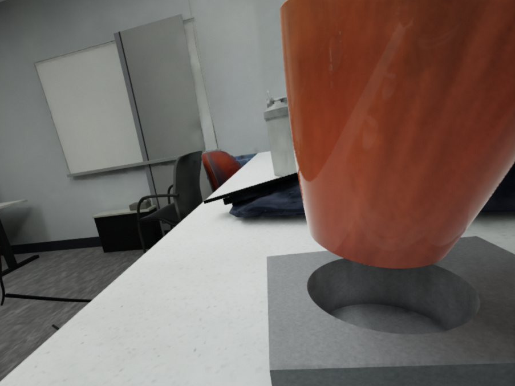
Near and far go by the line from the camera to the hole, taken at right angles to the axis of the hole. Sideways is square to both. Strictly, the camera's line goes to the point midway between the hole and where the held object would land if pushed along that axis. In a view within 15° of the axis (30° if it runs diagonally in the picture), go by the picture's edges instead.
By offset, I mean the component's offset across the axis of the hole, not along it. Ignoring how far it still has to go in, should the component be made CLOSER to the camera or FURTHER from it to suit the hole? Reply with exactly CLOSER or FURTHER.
FURTHER

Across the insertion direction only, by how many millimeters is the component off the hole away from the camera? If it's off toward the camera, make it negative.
-7 mm

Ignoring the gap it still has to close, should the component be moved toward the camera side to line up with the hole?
No

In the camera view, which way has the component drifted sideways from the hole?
To the left

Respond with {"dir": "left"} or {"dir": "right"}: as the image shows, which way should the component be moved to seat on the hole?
{"dir": "right"}

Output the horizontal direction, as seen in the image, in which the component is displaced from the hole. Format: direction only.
left

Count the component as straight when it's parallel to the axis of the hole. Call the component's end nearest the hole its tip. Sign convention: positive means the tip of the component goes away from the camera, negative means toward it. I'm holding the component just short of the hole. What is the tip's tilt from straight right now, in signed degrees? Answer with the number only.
6.7

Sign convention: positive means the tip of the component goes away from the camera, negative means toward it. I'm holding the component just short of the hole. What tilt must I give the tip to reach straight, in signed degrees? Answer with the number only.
-6.7

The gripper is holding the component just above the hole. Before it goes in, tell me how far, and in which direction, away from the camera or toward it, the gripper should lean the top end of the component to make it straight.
6.7 degrees, away from the camera

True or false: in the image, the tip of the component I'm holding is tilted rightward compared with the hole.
False
